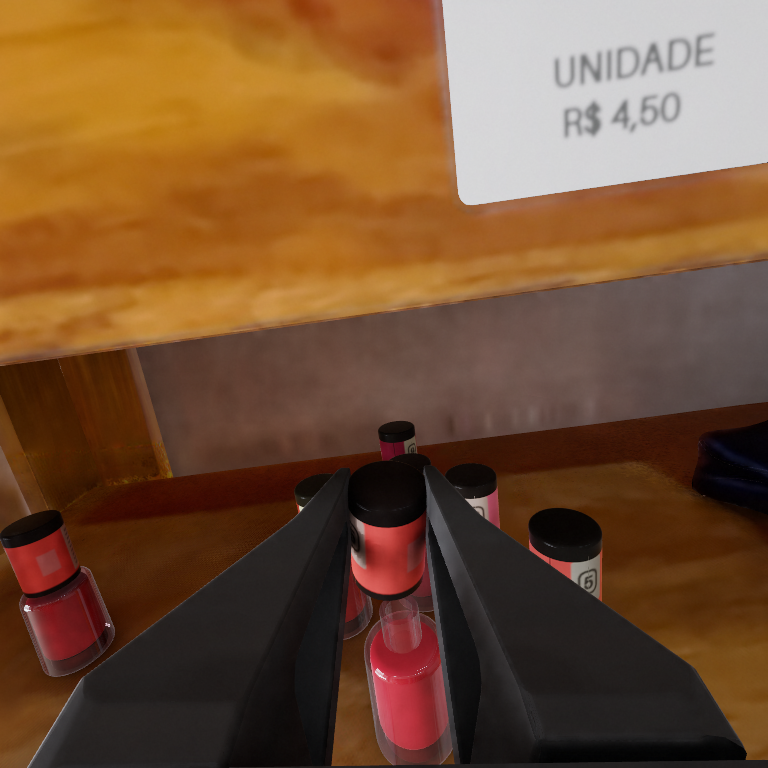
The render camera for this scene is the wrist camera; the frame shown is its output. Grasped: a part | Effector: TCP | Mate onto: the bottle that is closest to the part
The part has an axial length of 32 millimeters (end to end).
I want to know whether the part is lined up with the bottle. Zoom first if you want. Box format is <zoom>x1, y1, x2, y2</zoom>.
<zoom>260, 430, 580, 750</zoom>
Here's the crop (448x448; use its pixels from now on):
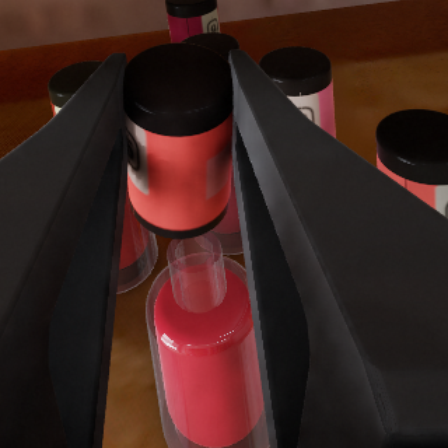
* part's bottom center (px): (179, 194)
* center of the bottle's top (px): (194, 249)
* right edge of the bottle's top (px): (221, 244)
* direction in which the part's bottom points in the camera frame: [0.01, 0.91, 0.41]
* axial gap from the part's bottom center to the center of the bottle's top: 22 mm
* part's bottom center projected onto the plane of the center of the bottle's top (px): (192, 276)

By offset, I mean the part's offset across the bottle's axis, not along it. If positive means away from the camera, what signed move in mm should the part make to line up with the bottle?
+7 mm

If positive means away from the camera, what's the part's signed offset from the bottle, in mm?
-7 mm

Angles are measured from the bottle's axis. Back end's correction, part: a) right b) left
b

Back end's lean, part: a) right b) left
a

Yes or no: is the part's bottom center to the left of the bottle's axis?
yes

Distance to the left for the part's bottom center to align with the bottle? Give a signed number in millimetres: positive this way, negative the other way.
-1

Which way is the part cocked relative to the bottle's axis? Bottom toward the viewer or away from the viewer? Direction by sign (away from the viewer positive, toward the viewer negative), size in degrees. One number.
10

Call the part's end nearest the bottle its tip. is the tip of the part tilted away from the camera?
yes
